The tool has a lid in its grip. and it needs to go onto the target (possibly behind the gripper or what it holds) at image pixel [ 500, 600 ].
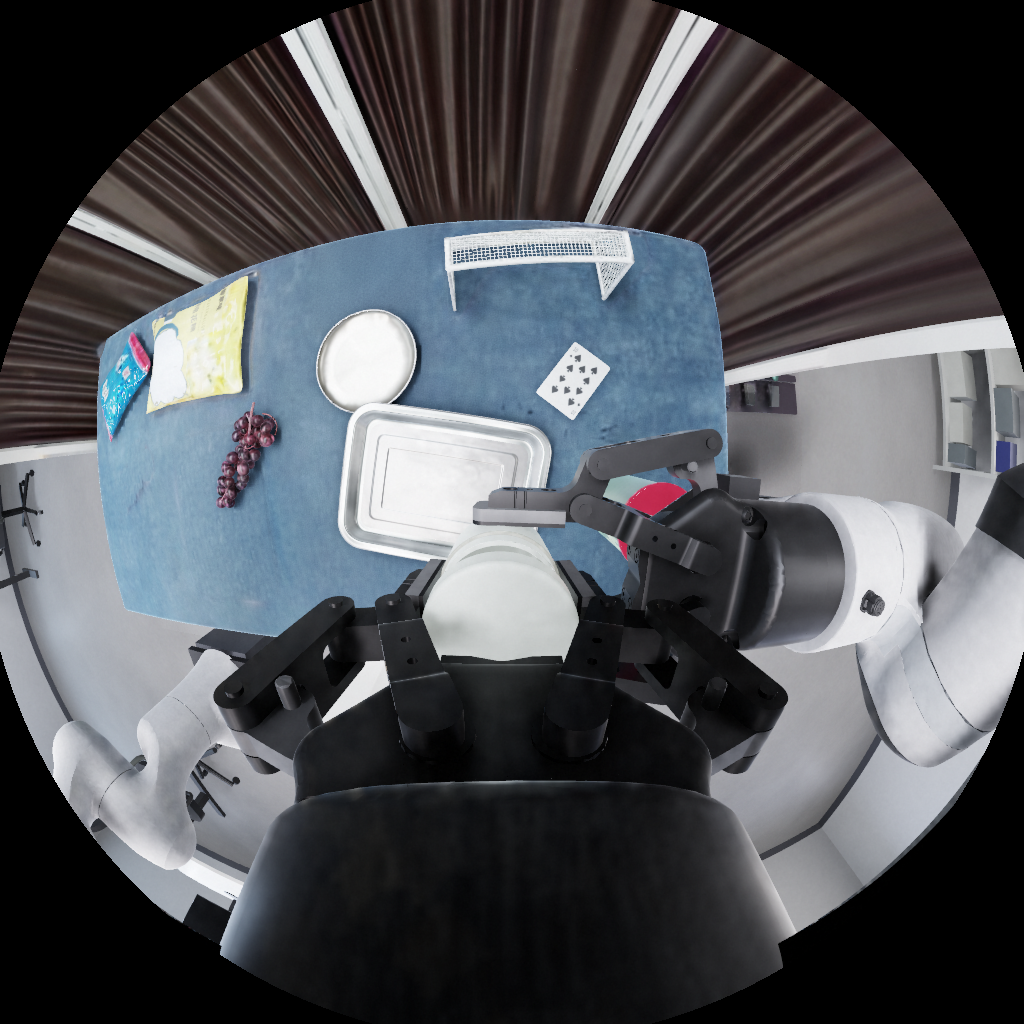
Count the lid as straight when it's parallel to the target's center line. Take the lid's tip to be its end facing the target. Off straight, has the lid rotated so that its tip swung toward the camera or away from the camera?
Toward the camera

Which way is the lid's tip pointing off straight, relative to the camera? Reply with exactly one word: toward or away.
toward

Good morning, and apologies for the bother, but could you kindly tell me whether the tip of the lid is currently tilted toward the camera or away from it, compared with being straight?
Toward

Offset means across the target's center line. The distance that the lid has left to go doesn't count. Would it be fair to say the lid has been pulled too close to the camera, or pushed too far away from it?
pushed

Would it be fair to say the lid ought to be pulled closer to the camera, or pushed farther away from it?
pulled

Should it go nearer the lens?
Yes
